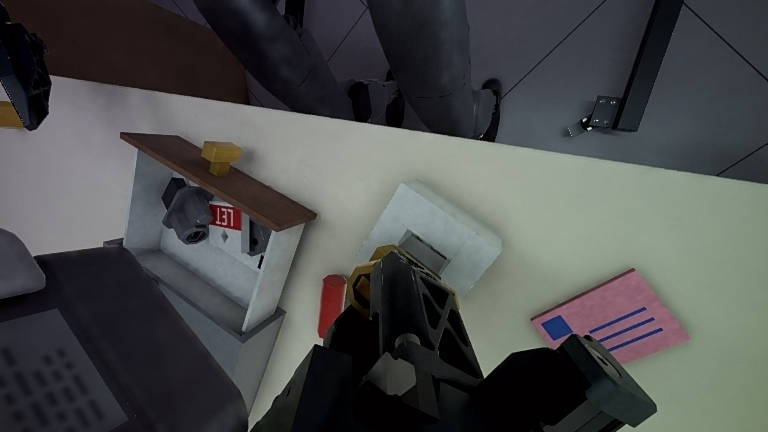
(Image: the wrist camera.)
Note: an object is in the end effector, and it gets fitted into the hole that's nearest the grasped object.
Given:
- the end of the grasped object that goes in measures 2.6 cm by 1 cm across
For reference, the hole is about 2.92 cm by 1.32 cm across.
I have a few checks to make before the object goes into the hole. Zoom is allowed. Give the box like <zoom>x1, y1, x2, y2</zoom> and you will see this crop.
<zoom>280, 170, 480, 370</zoom>
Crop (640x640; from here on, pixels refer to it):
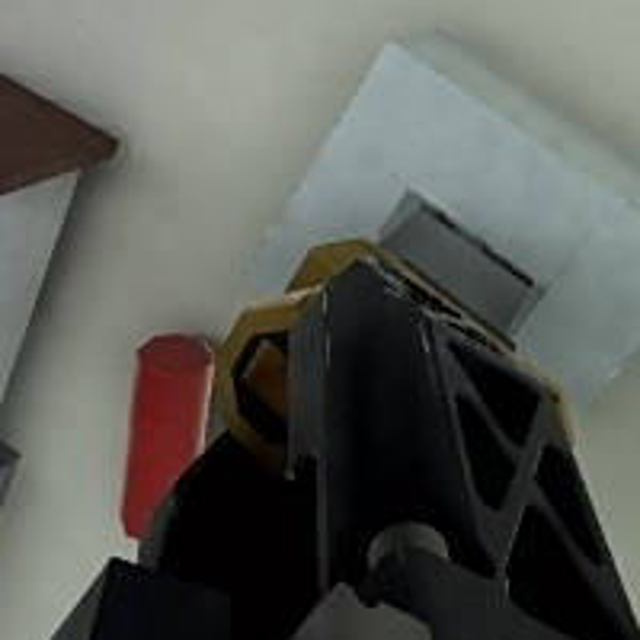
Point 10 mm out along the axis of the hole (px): [442, 285]
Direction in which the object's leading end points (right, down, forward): [0.47, 0.01, 0.88]
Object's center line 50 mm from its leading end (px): [307, 376]
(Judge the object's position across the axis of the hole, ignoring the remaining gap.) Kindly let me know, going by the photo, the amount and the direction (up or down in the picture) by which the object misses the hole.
Down, 8.2 mm
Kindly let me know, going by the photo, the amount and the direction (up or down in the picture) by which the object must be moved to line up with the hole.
Up, 8.2 mm
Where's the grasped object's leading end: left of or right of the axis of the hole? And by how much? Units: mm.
0.0 mm
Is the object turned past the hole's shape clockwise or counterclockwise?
counterclockwise
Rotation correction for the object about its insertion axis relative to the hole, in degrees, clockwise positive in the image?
+3
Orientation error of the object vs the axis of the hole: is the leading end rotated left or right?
Right
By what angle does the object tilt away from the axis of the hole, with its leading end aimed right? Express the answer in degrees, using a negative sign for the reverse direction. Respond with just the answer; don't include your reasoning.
8
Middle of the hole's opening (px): [455, 268]
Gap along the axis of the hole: 5.9 mm
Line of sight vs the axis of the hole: 22°
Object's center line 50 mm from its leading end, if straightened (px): [355, 453]
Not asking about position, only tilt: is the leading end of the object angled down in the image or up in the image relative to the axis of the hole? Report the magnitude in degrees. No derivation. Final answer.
Down, 10°
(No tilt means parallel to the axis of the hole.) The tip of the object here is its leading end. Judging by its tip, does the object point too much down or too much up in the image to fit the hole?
down
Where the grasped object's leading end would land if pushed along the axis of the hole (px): [454, 310]
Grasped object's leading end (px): [446, 321]
